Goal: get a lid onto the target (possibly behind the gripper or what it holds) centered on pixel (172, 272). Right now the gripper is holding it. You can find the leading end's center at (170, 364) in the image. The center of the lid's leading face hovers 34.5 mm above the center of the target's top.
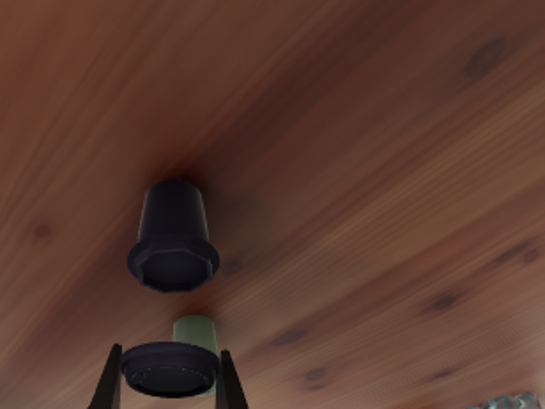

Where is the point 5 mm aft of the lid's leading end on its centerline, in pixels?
(169, 377)
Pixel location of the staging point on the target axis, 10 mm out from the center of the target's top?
(173, 295)
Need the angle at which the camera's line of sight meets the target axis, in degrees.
55
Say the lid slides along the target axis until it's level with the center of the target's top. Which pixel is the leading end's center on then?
(170, 283)
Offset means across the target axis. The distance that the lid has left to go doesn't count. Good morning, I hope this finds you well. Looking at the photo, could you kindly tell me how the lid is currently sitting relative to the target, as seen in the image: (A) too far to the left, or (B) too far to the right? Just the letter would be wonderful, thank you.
A
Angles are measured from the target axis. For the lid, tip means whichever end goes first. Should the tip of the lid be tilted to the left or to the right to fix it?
The tip should be tilted to the left.
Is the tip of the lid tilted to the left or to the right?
The tip is tilted to the right.
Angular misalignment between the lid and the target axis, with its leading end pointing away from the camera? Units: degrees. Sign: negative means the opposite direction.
0
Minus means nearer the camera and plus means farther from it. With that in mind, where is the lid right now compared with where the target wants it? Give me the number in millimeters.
+7.1 mm
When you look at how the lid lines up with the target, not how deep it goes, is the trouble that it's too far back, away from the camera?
Yes
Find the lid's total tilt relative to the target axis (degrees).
2
